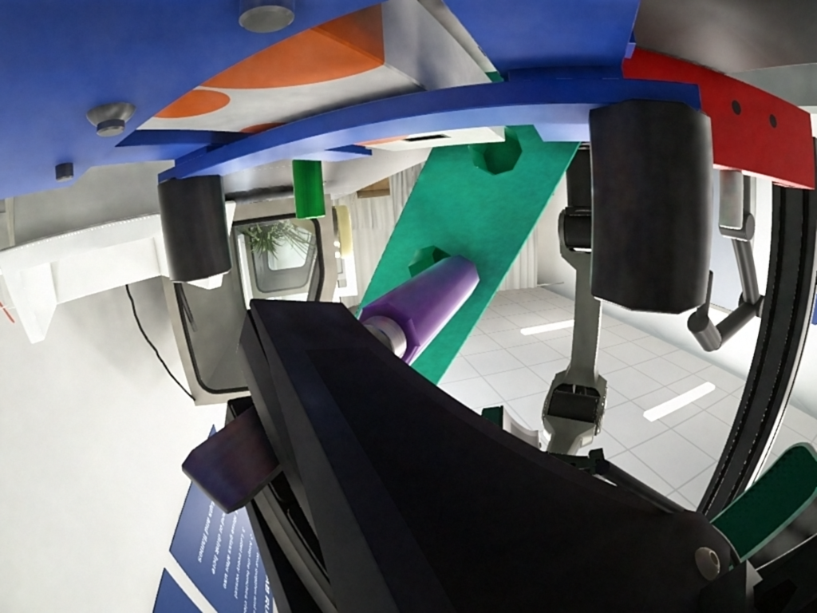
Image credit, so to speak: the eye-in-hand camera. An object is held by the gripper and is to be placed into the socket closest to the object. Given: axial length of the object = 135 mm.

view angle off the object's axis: 19°
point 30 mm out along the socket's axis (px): (407, 285)
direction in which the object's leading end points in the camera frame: [0.38, -0.29, 0.88]
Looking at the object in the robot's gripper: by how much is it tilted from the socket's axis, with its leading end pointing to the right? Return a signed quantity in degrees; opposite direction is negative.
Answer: 0
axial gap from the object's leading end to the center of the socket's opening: 3 mm
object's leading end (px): (458, 275)
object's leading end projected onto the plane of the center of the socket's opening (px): (459, 274)
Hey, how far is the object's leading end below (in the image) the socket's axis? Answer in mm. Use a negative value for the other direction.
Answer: 1
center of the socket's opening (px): (431, 270)
